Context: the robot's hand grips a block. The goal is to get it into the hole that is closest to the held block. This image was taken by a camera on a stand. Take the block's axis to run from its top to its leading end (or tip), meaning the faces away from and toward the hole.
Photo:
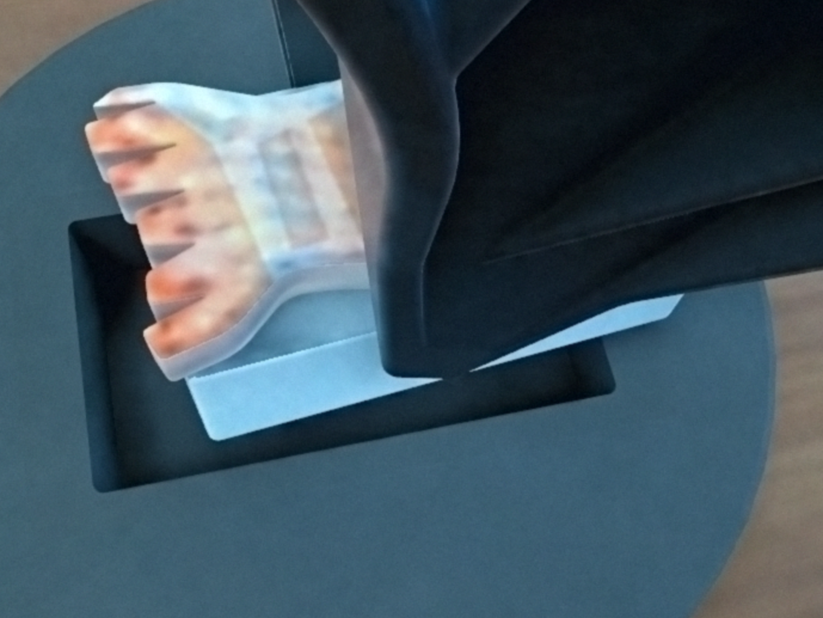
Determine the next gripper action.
Turn the block 5° clockwise, as seen from its top. Shift the block 11 mm left and 5 mm toward the camera. Then push it straight in.

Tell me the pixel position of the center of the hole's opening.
(336, 305)

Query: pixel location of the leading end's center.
(411, 268)

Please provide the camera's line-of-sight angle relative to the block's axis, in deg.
30°

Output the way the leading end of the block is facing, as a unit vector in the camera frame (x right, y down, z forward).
[-0.07, 0.39, 0.92]

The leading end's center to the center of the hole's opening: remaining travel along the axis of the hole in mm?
2 mm

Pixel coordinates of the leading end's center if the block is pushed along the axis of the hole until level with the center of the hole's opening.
(410, 273)
